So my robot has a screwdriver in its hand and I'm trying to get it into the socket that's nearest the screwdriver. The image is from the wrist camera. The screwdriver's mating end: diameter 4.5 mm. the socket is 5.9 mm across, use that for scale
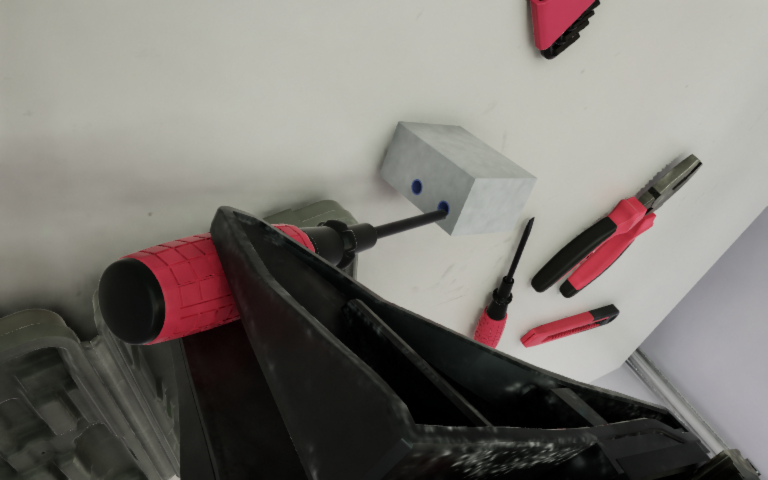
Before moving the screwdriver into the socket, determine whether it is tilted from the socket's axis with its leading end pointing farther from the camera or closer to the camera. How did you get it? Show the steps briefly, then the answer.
Leading end at (446, 213)
50 mm back along its center line: (389, 229)
If it were straight, that would be at (353, 218)
The difference has a component of 28.9 px closer to the camera
At about 1.75 px/mm, that's 28.9 / 1.75 = 16.5 mm
Its back end leans asin(16.5 / 50) = 19° that way, so its leading end points farther from the camera
=> Farther

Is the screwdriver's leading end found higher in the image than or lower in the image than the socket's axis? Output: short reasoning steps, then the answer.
Leading end at (446, 213), socket at (443, 208)
Gap along the axis ≈ 4.2 mm
Pushed straight in, it lands at (453, 212)
Its miss has a component of 4.6 px down in the image
Scale that way ≈ 2.31 px/mm
Offset = 4.6 / 2.31 = 2.0 mm
=> Lower

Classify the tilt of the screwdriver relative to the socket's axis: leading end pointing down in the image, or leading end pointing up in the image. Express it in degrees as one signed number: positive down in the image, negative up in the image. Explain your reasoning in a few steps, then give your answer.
Leading end at (446, 213)
50 mm back along its center line: (389, 229)
If it were straight, that would be at (353, 218)
The difference has a component of 12.2 px down in the image
At about 2.74 px/mm, that's 12.2 / 2.74 = 4.5 mm
Its back end leans asin(4.5 / 50) = 5° that way, so its leading end points up in the image
=> -5

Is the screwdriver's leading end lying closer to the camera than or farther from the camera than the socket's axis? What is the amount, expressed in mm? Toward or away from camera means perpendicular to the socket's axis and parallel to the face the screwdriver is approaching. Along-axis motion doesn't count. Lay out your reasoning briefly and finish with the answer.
Leading end at (446, 213), socket at (443, 208)
Gap along the axis ≈ 4.2 mm
Pushed straight in, it lands at (453, 212)
Its miss has a component of 9.5 px closer to the camera
Scale that way ≈ 1.69 px/mm
Offset = 9.5 / 1.69 = 5.6 mm
=> Closer, 5.6 mm

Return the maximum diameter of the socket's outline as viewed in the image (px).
14 px

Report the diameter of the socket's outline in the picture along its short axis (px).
10 px

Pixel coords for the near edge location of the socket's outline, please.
(448, 208)

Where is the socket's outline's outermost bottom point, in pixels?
(443, 215)

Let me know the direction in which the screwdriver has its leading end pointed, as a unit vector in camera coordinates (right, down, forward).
[0.49, -0.15, 0.86]

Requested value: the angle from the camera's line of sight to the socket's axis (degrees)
44°

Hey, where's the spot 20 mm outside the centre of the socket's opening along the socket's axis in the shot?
(409, 210)

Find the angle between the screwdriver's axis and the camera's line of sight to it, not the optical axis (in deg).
25°

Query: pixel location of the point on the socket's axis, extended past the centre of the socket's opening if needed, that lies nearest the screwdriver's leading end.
(436, 209)
